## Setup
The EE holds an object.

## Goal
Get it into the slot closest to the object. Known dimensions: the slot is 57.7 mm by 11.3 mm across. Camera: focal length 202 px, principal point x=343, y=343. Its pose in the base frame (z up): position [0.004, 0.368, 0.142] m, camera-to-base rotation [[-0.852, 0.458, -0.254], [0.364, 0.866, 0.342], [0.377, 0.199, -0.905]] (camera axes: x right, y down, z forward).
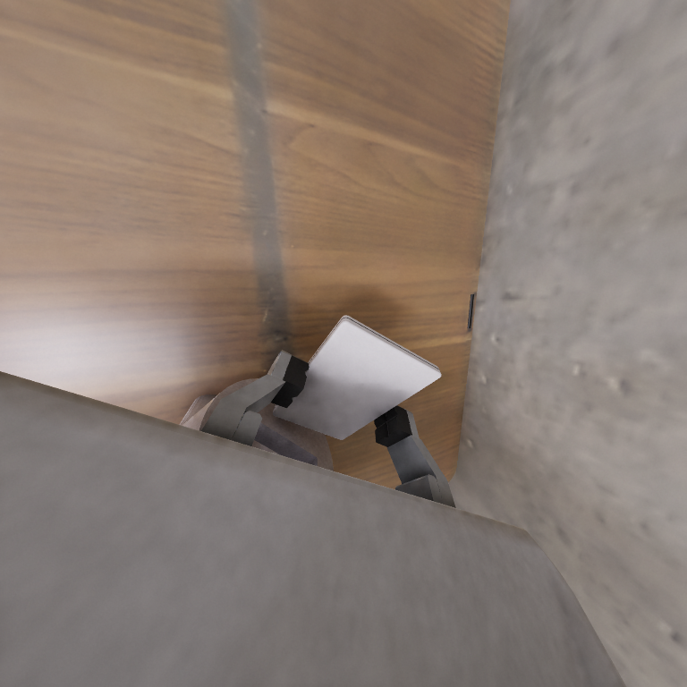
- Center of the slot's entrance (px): x=282, y=445
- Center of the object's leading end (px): x=308, y=424
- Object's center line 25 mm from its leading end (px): x=328, y=407
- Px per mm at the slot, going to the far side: 1.3
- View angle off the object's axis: 36°
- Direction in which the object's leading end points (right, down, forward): [-0.57, 0.63, 0.53]
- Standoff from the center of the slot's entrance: 9.1 mm
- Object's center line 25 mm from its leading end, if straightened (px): x=337, y=405
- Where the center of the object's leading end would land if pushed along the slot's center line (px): x=298, y=431
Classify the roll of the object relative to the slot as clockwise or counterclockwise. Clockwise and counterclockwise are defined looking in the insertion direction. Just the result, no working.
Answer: Counterclockwise
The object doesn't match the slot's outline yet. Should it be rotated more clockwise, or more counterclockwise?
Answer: It should be rotated more clockwise.
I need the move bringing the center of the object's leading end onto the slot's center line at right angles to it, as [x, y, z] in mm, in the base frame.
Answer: [9.2, -7.5, 14.1]
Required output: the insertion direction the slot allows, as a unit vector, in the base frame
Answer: [0.86, 0.32, -0.39]
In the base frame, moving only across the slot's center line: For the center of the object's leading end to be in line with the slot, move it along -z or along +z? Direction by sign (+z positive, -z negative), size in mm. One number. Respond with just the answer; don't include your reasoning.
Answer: 14.1
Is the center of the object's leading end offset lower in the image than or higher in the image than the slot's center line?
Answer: Higher
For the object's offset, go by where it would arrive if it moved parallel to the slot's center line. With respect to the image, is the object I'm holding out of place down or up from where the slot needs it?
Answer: up
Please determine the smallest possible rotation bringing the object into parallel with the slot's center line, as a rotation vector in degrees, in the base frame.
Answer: [-1, -14, -14]
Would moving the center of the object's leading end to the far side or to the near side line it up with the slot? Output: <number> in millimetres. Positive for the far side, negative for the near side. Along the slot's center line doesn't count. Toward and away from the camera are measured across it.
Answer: -18.3
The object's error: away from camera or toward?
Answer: Away from the camera.
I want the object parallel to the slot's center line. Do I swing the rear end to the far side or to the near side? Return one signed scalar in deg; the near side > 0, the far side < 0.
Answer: -20
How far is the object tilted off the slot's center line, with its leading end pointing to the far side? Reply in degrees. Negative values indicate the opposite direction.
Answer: 20
